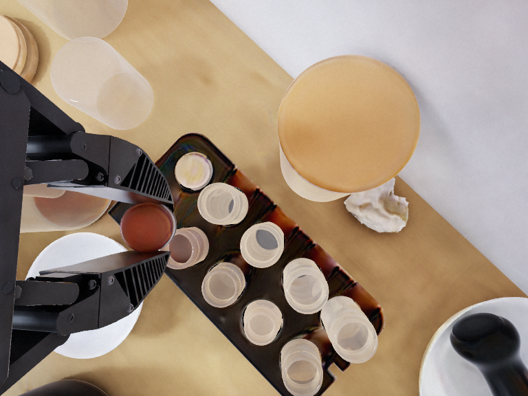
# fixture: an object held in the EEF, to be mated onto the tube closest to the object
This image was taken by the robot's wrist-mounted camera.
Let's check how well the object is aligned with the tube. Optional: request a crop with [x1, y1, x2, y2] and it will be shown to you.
[80, 160, 240, 320]
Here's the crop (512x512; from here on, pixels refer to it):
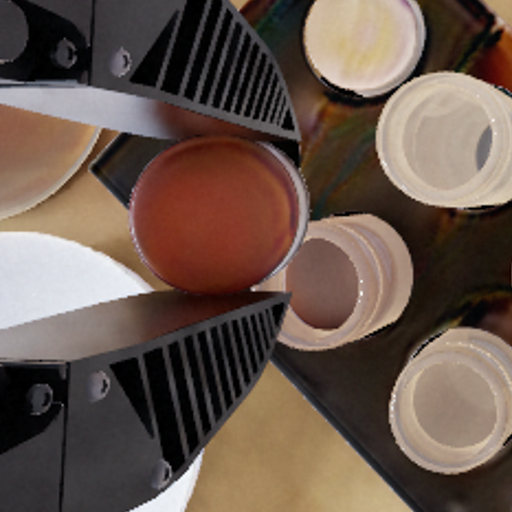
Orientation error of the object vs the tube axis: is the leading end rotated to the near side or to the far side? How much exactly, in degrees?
15° to the far side
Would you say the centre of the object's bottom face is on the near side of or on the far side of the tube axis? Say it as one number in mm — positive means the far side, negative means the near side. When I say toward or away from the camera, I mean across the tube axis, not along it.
8.0
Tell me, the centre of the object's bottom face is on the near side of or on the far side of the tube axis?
Far side
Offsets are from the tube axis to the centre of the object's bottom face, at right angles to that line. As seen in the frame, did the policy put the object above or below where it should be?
Above
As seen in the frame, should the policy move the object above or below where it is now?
Below
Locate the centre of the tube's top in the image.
(308, 288)
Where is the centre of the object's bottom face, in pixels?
(229, 211)
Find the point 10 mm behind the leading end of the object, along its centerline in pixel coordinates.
(219, 213)
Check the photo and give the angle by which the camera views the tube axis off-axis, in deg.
21
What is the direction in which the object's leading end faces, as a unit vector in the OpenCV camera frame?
[-0.20, 0.06, 0.98]
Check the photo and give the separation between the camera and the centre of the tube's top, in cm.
20.8 cm
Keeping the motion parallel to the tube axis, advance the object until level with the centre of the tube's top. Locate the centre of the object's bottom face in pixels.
(260, 209)
